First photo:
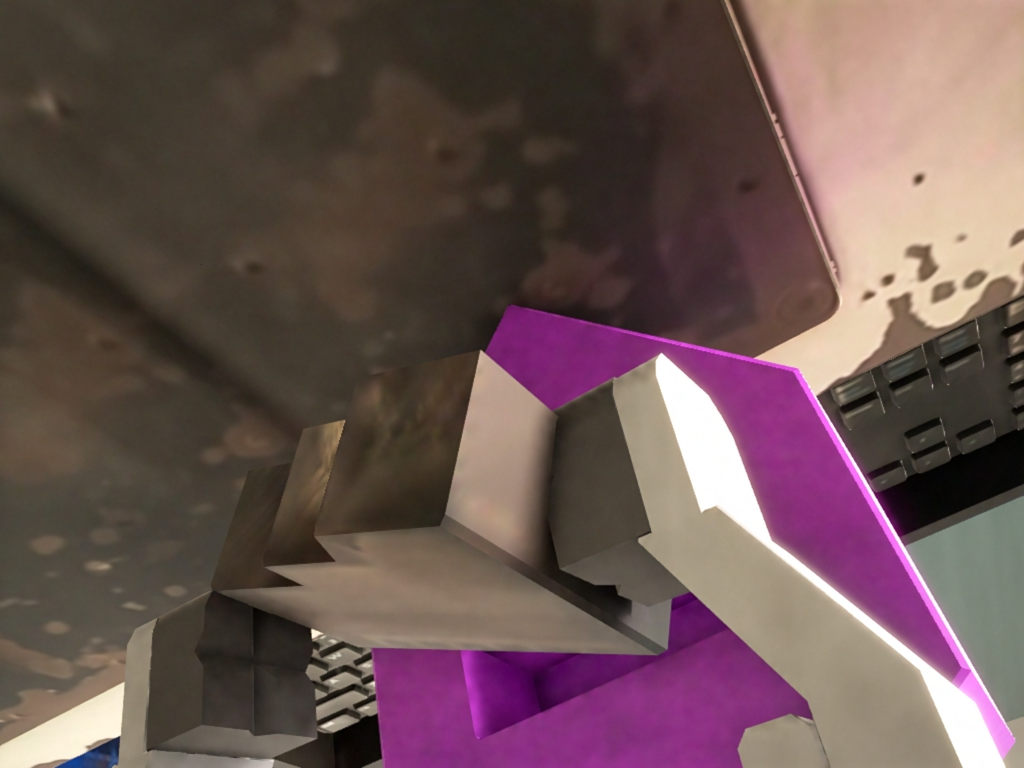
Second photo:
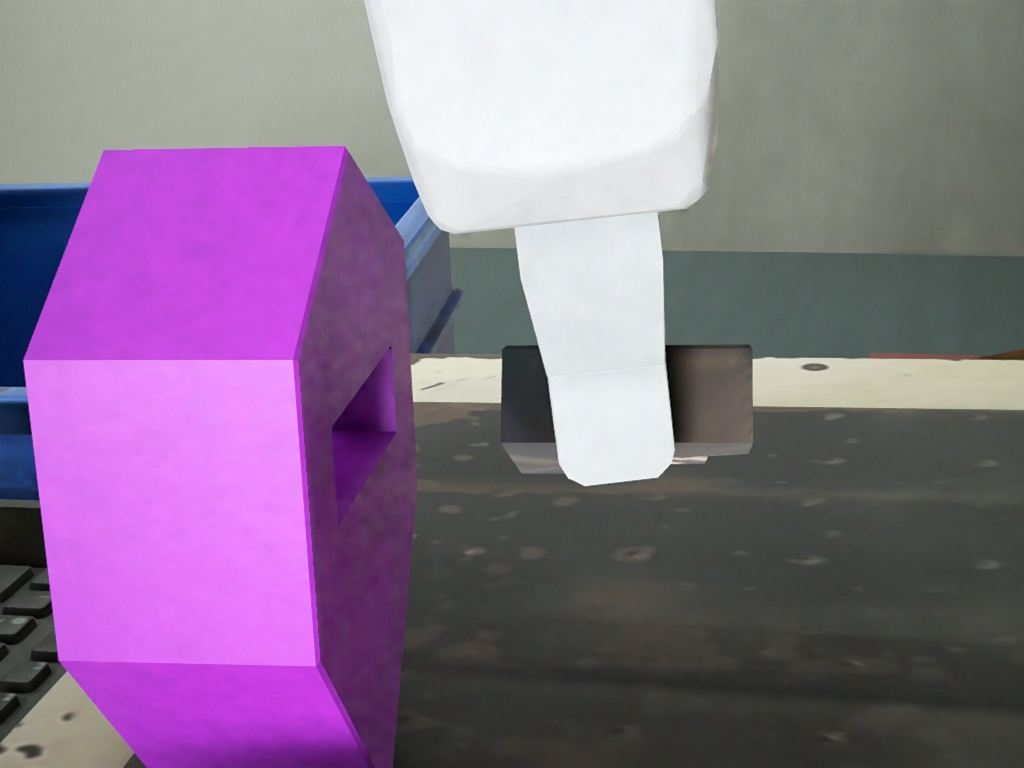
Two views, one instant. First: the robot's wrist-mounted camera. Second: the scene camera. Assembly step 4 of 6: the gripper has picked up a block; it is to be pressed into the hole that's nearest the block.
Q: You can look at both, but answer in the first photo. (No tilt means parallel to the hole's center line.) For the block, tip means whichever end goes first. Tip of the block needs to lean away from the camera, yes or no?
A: Yes
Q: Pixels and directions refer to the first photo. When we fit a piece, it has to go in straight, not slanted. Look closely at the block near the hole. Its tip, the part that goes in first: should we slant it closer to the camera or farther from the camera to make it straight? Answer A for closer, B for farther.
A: B
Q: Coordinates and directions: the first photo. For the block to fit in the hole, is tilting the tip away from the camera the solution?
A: Yes
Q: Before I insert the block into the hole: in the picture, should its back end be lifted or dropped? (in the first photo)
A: Lifted
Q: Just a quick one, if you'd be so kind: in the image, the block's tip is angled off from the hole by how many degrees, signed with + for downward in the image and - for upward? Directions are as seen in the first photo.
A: -1.9°
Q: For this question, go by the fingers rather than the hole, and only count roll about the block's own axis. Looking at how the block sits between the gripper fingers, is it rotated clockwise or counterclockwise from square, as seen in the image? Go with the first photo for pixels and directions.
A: Clockwise
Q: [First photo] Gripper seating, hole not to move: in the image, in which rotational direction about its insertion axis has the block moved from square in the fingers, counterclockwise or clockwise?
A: Clockwise
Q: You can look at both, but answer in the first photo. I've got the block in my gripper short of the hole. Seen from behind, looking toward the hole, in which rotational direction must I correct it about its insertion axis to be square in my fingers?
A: Counter-clockwise
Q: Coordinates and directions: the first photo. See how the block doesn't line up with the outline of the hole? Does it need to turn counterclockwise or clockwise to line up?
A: counterclockwise
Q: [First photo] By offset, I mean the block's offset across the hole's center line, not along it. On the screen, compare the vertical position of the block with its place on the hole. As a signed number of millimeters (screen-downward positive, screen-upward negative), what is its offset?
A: +3.0 mm
